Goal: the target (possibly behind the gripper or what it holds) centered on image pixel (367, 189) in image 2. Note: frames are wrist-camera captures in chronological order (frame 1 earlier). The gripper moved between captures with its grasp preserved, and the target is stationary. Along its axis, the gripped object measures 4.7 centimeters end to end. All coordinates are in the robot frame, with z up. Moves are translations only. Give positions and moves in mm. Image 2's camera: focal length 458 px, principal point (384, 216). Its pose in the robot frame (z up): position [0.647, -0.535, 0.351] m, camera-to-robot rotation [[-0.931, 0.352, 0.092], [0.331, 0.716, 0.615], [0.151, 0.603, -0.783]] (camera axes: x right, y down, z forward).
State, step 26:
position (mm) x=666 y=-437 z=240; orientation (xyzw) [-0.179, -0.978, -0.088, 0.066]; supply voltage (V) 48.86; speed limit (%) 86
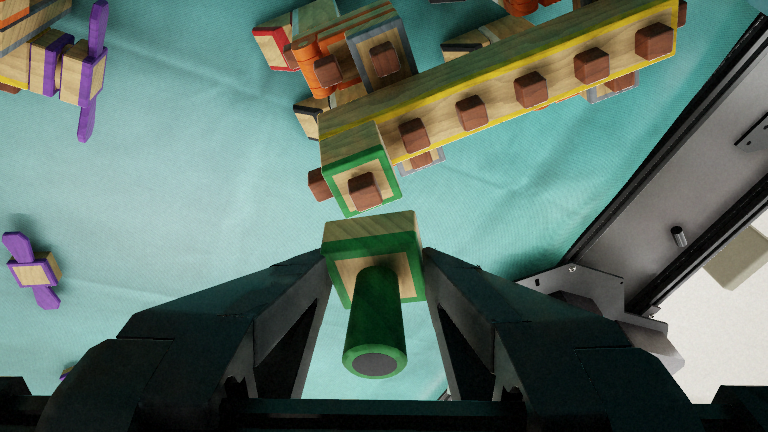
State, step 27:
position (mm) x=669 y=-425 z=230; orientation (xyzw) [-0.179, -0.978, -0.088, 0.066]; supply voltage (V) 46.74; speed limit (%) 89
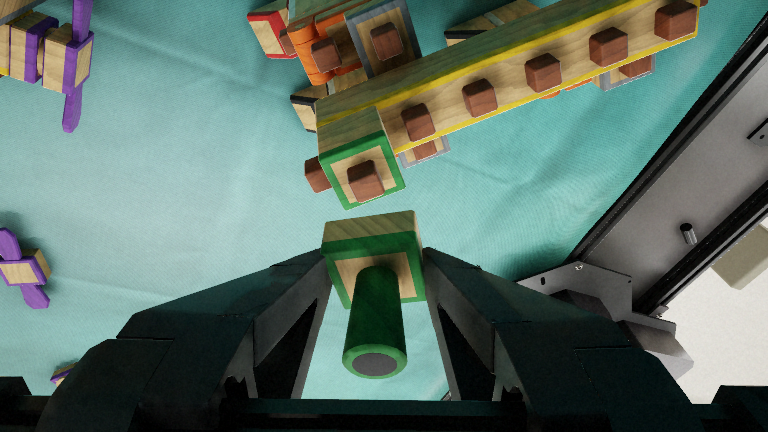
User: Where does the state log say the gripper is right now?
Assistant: x=669 y=-425 z=230

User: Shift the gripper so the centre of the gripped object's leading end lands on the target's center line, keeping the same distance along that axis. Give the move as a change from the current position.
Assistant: x=0 y=3 z=0

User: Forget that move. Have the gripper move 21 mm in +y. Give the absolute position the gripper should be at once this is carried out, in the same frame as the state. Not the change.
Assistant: x=669 y=-404 z=230
